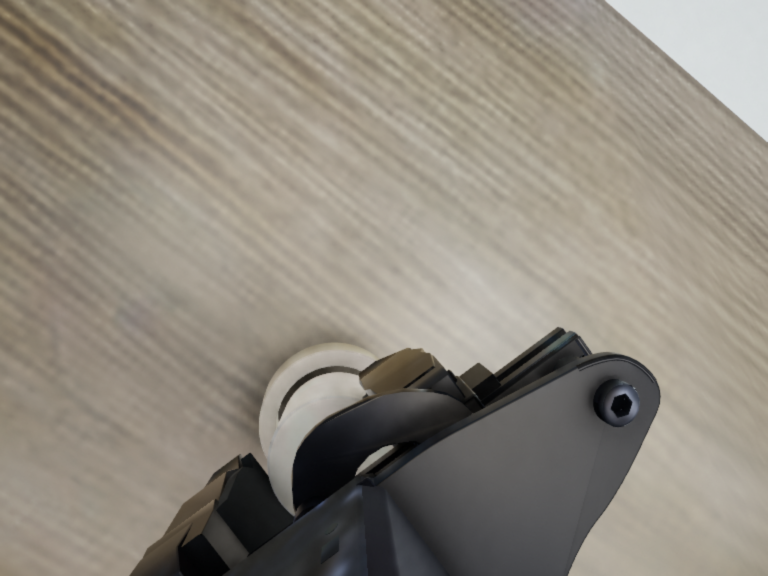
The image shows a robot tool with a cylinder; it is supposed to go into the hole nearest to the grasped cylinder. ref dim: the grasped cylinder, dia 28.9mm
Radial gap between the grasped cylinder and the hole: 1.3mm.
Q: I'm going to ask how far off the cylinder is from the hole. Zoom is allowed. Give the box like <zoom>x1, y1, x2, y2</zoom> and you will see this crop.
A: <zoom>210, 320, 430, 540</zoom>
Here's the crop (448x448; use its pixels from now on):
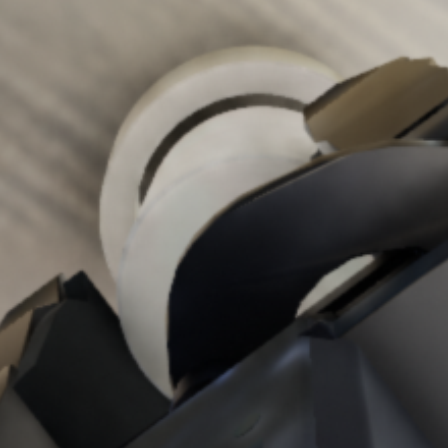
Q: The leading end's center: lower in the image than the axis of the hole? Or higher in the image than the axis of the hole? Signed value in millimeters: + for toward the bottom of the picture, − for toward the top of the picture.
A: -1.7
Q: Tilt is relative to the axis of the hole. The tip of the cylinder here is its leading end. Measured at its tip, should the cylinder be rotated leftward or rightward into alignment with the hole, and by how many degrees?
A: Leftward, 4.5°
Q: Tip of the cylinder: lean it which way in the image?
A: Left
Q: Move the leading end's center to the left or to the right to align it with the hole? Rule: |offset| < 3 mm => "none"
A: none
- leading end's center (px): x=261, y=221
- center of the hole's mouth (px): x=257, y=214
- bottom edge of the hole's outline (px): x=257, y=334
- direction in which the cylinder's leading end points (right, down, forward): [-0.05, -0.04, 1.00]
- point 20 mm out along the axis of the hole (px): x=266, y=256
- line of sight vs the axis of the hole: 14.7°
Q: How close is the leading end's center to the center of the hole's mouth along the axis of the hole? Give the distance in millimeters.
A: Unclear from nearly end-on: roughly 0 to 18 mm. A side view would help.
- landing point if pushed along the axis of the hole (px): x=256, y=201
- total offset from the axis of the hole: 1.7 mm
